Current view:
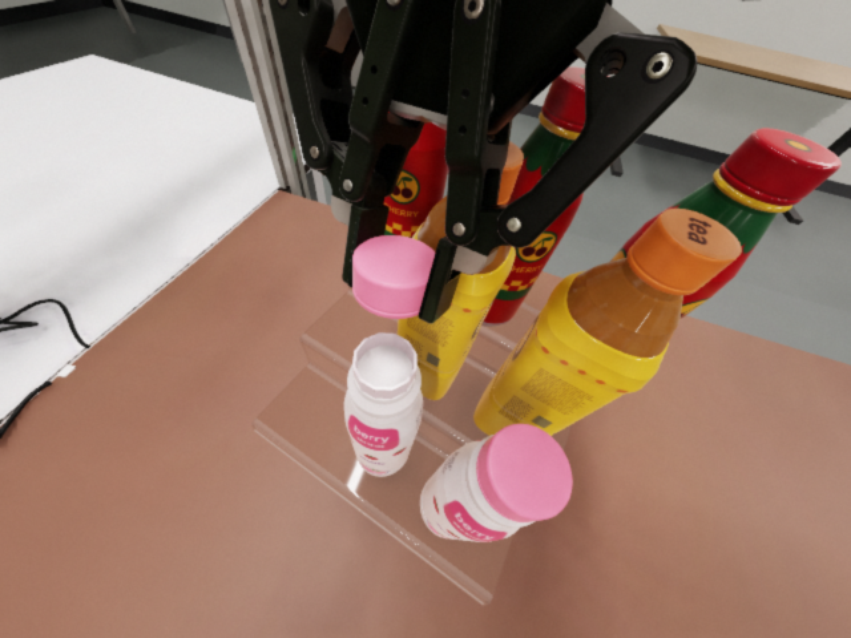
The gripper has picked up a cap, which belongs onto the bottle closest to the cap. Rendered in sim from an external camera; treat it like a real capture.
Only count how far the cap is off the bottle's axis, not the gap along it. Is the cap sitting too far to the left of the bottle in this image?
No
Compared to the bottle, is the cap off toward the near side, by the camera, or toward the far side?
Toward the far side, 21.6 mm.
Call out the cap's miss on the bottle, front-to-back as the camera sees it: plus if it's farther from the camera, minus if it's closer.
+21.6 mm
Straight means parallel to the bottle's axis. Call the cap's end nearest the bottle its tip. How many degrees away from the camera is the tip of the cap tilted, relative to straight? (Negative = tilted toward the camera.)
-9°
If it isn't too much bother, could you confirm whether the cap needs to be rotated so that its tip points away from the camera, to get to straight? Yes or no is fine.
Yes
